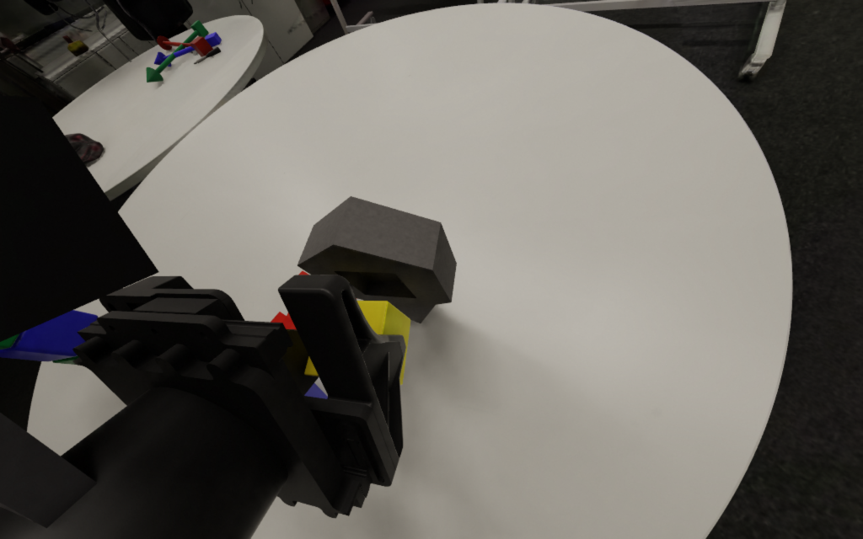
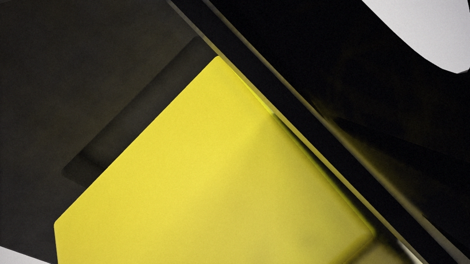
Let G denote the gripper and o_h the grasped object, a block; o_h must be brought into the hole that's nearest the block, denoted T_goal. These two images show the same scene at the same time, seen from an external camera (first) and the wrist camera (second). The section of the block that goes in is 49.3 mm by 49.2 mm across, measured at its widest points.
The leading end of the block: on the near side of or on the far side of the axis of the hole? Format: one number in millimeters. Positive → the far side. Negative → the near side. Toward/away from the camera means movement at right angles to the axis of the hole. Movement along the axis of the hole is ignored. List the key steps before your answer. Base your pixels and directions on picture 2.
Picture 2: leading end at (208, 188), hole at (193, 153)
Picture 1: leading end at (370, 310), hole at (377, 285)
Let g be the gap along the axis, d the offset away from picture 2's camera, and s the offset to the right in picture 2
s ≈ 0.0 mm
In picture 2 it looks 8.8 mm out along the axis: 0.66 g + 0.75 d = 8.8
In picture 1 it looks 19.2 mm out along the axis: 0.95 g + 0.31 d - 0.03 s = 19.2
Solving: g = 23.0 mm, d = -8.5 mm
Answer: -8.5

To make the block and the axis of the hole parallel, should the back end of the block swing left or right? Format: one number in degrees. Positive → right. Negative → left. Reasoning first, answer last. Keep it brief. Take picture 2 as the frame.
Leading end at (208, 188)
20 mm back along its center line: (241, 251)
If it were straight, that would be at (235, 254)
The difference has a component of 6.9 px right
At about 5.01 px/mm, that's 6.9 / 5.01 = 1.4 mm
Its back end leans asin(1.4 / 20) = 4° that way, so its leading end points left
Answer: -4
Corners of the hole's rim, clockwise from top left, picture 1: (333, 270), (394, 273), (417, 298), (365, 294)
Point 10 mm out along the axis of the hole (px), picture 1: (374, 297)
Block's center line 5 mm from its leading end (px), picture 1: (369, 316)
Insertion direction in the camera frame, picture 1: [0.16, -0.90, 0.41]
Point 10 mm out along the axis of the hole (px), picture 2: (203, 176)
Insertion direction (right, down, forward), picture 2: [-0.32, -0.57, 0.75]
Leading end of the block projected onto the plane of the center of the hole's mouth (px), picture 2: (184, 132)
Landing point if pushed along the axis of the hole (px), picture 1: (377, 282)

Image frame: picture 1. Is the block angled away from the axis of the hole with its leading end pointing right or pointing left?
Left

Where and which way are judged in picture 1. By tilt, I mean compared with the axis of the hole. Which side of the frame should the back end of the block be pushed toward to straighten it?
Left
